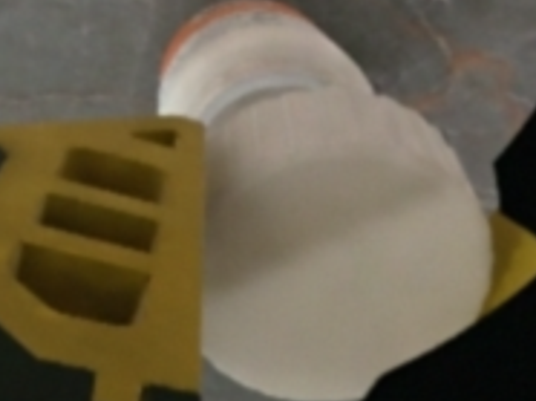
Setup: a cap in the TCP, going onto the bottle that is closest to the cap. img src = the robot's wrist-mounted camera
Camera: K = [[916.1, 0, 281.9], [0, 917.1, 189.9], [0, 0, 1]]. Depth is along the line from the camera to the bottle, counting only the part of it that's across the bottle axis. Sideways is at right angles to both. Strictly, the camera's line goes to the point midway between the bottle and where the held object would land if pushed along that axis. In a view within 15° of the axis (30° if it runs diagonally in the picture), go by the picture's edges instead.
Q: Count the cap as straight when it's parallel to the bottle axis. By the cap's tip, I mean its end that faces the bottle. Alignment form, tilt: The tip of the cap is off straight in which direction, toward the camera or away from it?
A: The tip is off straight by 11.5° toward the camera.
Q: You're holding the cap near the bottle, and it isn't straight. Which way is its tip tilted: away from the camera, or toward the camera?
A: toward
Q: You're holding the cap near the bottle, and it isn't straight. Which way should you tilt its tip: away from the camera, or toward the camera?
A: away
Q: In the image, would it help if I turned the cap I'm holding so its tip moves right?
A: No
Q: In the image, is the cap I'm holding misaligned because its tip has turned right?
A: Yes
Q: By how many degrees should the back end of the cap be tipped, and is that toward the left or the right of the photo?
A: 5.5°, toward the right.
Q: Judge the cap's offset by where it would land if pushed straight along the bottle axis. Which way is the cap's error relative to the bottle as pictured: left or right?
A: Right
